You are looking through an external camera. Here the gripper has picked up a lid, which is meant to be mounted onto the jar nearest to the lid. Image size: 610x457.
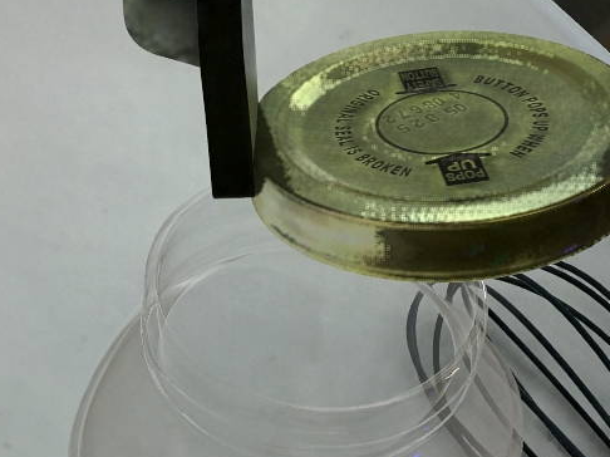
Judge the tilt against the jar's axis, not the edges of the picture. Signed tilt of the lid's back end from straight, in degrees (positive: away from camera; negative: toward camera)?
+12°
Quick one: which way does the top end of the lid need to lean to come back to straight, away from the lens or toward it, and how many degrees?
Toward the lens, 12°
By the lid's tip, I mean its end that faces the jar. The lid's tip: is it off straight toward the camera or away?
Toward, by 12°.
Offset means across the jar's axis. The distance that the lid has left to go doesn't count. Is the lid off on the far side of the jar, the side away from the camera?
Yes
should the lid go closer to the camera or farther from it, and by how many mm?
closer to the camera, 10 mm
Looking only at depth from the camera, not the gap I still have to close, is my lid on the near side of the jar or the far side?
It's on the far side.
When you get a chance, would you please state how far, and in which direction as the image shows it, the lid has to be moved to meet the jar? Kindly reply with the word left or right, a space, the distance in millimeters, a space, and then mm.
left 19 mm
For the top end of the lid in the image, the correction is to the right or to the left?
right
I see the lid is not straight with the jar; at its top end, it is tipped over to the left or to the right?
It is tipped to the left.
